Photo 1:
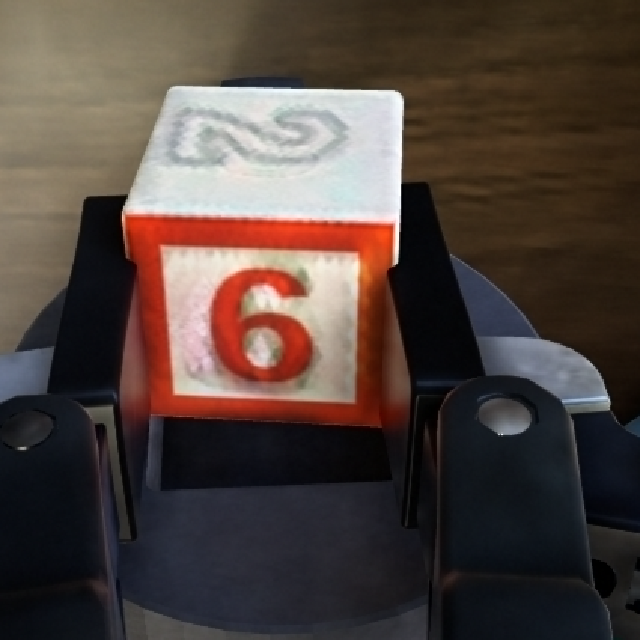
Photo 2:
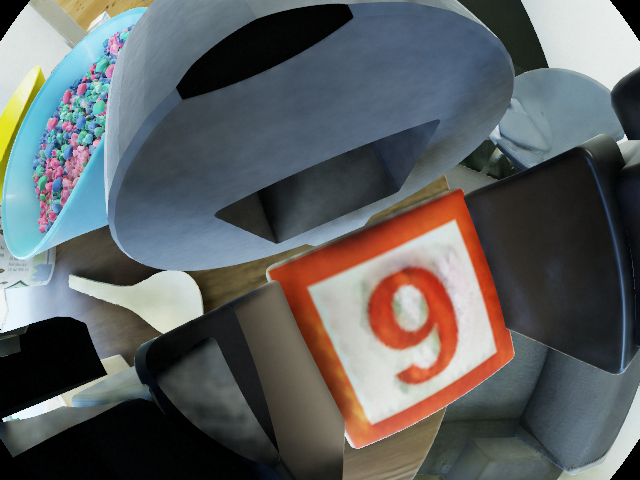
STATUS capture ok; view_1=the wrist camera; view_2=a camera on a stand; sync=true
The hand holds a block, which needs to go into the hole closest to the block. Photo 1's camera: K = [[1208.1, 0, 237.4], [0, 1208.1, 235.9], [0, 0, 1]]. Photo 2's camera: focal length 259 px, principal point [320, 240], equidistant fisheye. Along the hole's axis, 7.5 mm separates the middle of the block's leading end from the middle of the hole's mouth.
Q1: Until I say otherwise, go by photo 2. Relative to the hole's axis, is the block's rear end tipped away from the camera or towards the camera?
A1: Away
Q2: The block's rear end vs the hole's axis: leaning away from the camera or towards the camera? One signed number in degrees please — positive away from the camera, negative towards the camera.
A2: 6
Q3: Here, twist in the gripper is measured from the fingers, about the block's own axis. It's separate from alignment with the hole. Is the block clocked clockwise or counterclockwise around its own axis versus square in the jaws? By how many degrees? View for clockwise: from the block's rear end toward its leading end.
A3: 8° clockwise
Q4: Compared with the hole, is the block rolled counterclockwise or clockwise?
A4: Clockwise
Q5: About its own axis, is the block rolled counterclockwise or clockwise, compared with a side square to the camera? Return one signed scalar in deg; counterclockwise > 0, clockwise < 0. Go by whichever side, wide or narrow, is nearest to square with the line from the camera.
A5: -12
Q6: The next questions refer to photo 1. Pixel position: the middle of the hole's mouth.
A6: [278, 383]
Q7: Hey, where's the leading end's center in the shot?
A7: [277, 344]
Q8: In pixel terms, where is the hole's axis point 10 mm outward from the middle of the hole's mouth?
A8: [277, 328]
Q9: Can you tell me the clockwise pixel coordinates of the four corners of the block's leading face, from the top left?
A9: [183, 270], [395, 280], [390, 434], [142, 418]
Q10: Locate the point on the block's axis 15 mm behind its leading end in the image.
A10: [275, 248]
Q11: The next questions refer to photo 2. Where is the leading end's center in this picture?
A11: [352, 234]
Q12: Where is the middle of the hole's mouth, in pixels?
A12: [335, 198]
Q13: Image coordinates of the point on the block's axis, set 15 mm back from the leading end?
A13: [383, 310]
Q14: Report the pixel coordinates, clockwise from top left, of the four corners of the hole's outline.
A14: [208, 214], [442, 117], [398, 192], [277, 244]
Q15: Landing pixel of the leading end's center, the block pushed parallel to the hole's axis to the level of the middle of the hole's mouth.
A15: [335, 197]
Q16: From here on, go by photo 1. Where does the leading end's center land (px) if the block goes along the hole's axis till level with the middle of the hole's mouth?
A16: [278, 384]
